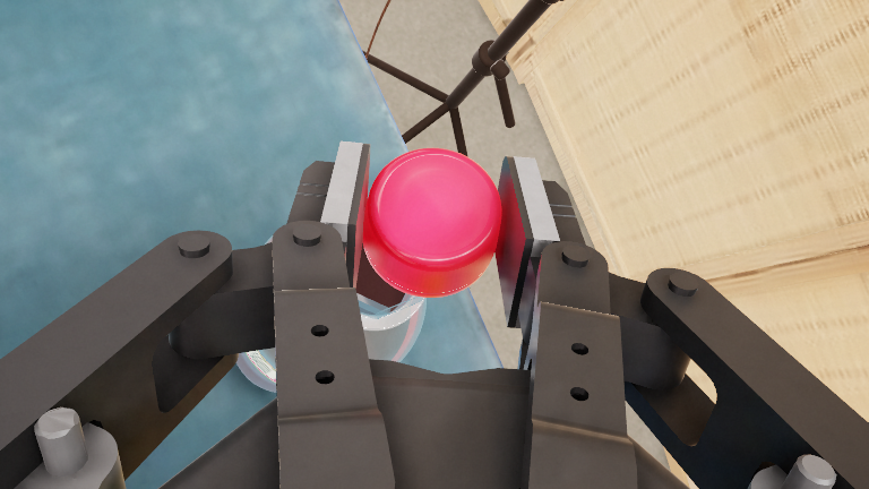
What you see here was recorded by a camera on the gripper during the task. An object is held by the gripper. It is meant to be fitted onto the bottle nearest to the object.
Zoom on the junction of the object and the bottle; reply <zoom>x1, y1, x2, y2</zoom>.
<zoom>270, 150, 520, 400</zoom>
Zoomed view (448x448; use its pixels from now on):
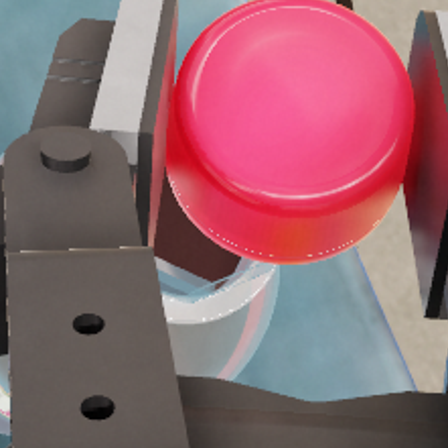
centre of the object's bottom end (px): [284, 151]
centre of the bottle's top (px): [212, 196]
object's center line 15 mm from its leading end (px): [294, 104]
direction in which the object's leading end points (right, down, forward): [-0.09, 0.37, 0.92]
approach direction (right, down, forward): [-0.30, 0.20, 0.93]
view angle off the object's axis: 23°
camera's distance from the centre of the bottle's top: 17.9 cm
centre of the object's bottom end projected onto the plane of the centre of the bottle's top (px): [263, 166]
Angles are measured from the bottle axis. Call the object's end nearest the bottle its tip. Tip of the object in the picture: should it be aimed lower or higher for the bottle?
higher
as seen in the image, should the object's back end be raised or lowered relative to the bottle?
it should be lowered.
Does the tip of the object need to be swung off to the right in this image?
No.
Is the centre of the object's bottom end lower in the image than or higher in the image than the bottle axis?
higher
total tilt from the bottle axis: 15°
